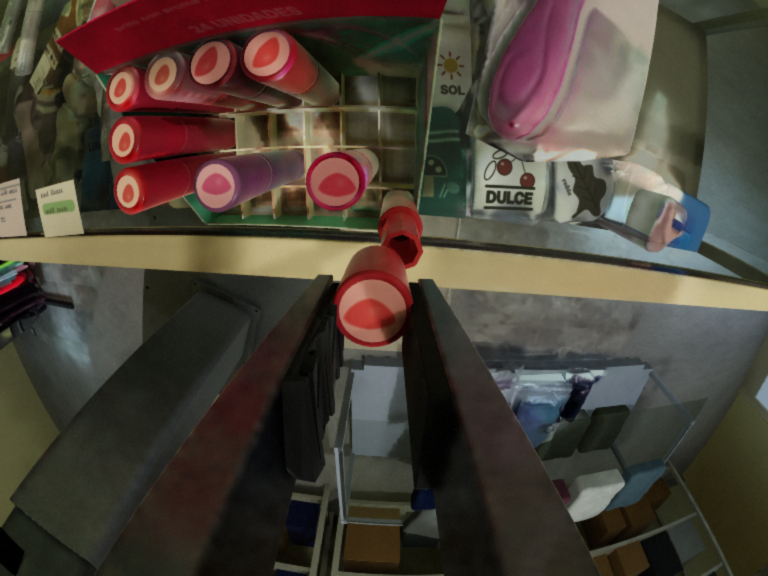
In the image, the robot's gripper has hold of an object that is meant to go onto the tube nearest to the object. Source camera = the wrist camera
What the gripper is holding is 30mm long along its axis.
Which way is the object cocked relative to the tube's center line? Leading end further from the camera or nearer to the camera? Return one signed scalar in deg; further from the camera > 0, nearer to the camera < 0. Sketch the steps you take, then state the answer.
Leading end at [376, 273]
30 mm back along its center line: [372, 311]
If it were straight, that would be at [368, 327]
The difference has a component of 15.2 px nearer to the camera
At about 4.21 px/mm, that's 15.2 / 4.21 = 3.6 mm
Its rear end leans asin(3.6 / 30) = 7° that way, so its leading end points further from the camera
=> 7
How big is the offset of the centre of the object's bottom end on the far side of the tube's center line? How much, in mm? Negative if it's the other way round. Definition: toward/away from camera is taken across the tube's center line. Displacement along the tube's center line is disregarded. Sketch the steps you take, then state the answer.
Leading end at [376, 273], tube at [401, 250]
Gap along the axis ≈ 6.5 mm
Pushed straight on, it lands at [377, 266]
Its miss has a component of 16.4 px further from the camera
Scale that way ≈ 3.11 px/mm
Offset = 16.4 / 3.11 = 5.3 mm
=> 5.3
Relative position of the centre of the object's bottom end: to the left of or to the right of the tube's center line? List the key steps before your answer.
Leading end at [376, 273], tube at [401, 250]
Gap along the axis ≈ 6.5 mm
Pushed straight on, it lands at [377, 266]
Its miss has a component of 23.5 px to the left
Scale that way ≈ 3.3 px/mm
Offset = 23.5 / 3.3 = 7.1 mm
=> Left
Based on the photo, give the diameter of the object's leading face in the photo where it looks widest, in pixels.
59
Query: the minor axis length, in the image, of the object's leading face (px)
56
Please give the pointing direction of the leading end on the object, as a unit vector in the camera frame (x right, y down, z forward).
[0.00, -0.30, 0.96]
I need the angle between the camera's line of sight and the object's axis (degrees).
15
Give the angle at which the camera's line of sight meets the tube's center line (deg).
18
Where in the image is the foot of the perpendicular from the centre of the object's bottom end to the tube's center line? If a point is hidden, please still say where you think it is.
[401, 257]
